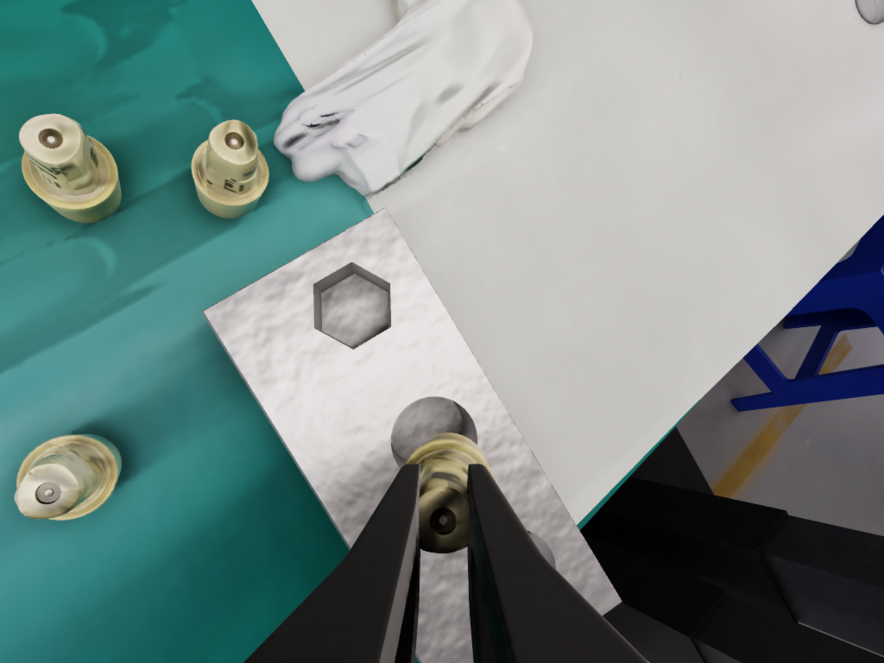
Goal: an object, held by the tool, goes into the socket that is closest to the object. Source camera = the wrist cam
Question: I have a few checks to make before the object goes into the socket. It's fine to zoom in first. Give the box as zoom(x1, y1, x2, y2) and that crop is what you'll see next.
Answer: zoom(350, 350, 580, 580)
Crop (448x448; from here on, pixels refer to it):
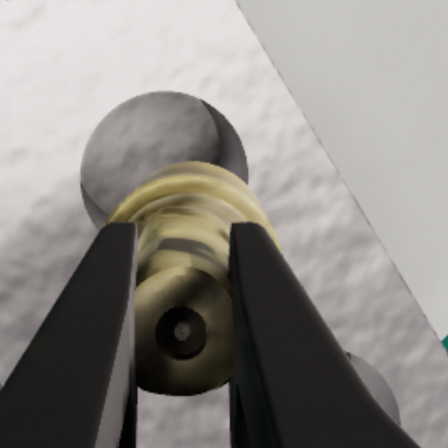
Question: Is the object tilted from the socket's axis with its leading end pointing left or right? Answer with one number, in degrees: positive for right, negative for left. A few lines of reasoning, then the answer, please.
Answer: Leading end at (194, 236)
30 mm back along its center line: (184, 301)
If it were straight, that would be at (235, 301)
The difference has a component of 50.7 px left
At about 9.44 px/mm, that's 50.7 / 9.44 = 5.4 mm
Its rear end leans asin(5.4 / 30) = 10° that way, so its leading end points right
Final answer: +10
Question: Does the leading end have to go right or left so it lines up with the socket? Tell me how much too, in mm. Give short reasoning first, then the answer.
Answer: Leading end at (194, 236), socket at (165, 176)
Gap along the axis ≈ 10.8 mm
Pushed straight in, it lands at (183, 219)
Its miss has a component of 18.4 px right
Scale that way ≈ 6.93 px/mm
Offset = 18.4 / 6.93 = 2.7 mm
Final answer: 2.7 mm left
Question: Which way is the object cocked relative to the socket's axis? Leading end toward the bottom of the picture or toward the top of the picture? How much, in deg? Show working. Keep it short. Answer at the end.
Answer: Leading end at (194, 236)
30 mm back along its center line: (184, 301)
If it were straight, that would be at (235, 301)
The difference has a component of 0.2 px toward the top of the picture
At about 9.63 px/mm, that's 0.2 / 9.63 = 0.0 mm
Its rear end leans asin(0.0 / 30) = 0° that way
Final answer: 0°
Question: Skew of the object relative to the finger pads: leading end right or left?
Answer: Right
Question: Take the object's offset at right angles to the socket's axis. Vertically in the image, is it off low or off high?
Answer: Low
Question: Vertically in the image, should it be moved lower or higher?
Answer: Higher
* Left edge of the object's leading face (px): (118, 235)
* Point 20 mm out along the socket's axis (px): (183, 204)
